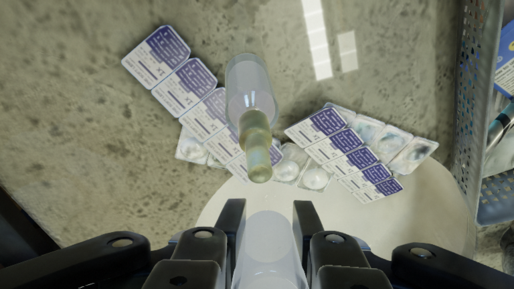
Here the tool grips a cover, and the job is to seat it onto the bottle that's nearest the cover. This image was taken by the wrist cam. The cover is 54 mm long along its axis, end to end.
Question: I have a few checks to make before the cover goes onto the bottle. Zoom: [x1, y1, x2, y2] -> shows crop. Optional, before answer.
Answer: [180, 100, 360, 280]
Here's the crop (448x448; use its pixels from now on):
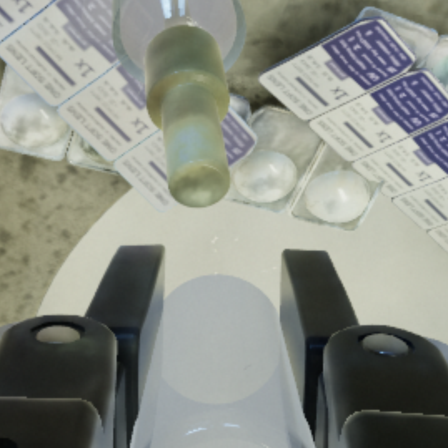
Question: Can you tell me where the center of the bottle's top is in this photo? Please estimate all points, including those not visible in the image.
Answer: (200, 186)
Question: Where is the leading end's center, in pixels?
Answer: (216, 339)
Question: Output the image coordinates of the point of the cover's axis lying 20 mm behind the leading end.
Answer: (218, 384)
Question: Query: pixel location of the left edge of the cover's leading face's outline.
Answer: (150, 347)
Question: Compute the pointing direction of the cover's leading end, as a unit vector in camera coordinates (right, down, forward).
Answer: [0.02, -0.03, 1.00]
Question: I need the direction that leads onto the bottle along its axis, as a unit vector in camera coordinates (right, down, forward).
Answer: [-0.07, -0.55, 0.83]
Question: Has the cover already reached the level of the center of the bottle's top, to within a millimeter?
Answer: No
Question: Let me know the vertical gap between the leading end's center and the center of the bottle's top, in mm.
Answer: 33
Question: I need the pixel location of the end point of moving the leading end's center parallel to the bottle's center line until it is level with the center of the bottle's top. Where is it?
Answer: (200, 207)
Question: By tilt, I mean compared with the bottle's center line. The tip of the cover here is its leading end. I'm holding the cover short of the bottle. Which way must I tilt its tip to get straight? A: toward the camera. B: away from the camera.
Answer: A
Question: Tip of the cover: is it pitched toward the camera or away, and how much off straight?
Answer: Away, 32°
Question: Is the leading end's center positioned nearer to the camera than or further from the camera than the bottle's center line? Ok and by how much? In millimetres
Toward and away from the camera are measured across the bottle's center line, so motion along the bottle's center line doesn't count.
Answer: 5 mm further
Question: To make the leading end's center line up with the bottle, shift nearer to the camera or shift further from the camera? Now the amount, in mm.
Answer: 5 mm nearer
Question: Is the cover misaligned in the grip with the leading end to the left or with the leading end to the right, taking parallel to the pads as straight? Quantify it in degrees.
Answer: 1 deg left
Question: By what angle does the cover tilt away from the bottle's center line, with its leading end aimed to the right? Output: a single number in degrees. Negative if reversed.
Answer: 1
